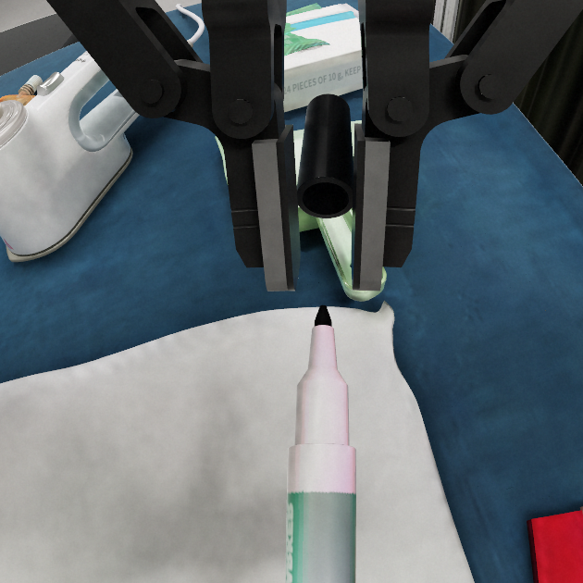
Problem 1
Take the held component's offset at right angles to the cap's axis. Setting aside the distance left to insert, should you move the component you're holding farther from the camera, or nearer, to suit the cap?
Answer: Nearer

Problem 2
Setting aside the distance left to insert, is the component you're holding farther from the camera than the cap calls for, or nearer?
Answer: Farther

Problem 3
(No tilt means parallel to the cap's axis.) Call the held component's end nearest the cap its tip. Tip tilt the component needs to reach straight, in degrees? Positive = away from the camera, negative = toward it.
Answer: +6.9°

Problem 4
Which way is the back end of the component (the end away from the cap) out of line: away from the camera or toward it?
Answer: Away from the camera
